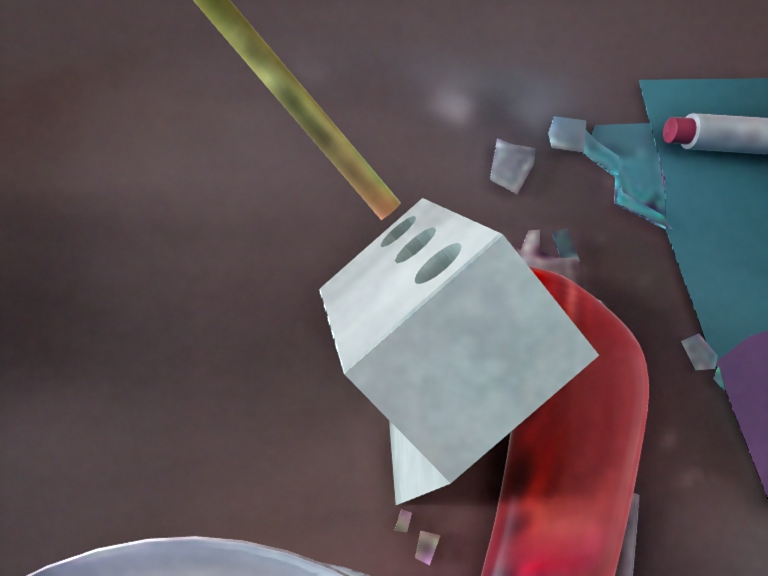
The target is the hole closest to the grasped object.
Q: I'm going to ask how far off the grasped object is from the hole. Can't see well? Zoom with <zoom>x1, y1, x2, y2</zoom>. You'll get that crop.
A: <zoom>310, 110, 510, 310</zoom>
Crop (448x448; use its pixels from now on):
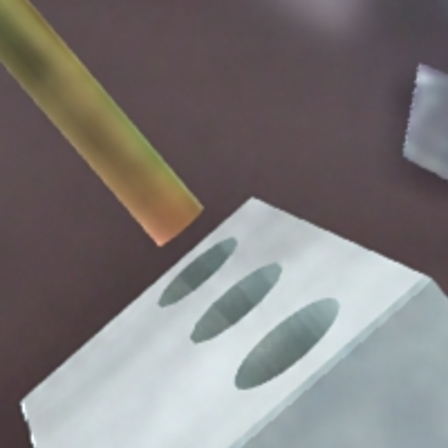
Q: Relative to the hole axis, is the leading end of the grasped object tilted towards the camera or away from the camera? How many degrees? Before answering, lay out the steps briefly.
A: If it were straight, the grasped object would be seen about 78° from end-on
It's seen about 82° from end-on
Its tail end leans 82 - 78 = 4° away from the camera, so its leading end points towards the camera
Final answer: towards, 4°
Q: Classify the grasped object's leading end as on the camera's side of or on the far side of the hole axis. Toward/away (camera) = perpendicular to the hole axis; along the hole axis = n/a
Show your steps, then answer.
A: Leading end at (180, 226), hole at (235, 302)
Gap along the axis ≈ 8.5 mm
Pushed straight in, it lands at (233, 288)
Its miss has a component of 11.9 px away from the camera
Scale that way ≈ 2.6 px/mm
Offset = 11.9 / 2.6 = 4.6 mm
Final answer: far side
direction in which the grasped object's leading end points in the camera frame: [0.64, 0.73, 0.22]
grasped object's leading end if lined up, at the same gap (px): (181, 238)
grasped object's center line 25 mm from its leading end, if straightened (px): (14, 31)
